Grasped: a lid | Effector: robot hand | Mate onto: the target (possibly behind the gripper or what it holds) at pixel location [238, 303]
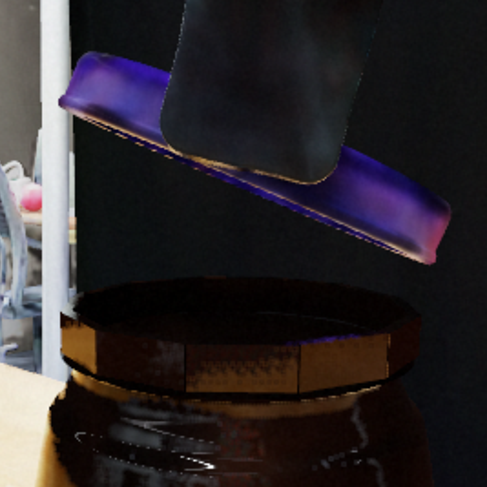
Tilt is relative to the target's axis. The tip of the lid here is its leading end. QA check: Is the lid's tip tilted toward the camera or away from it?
The tip is tilted 4° toward the camera.

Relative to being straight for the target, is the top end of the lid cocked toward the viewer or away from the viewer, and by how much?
Away from the viewer, 4°

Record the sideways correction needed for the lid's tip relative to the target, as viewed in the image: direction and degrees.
Right, 22°
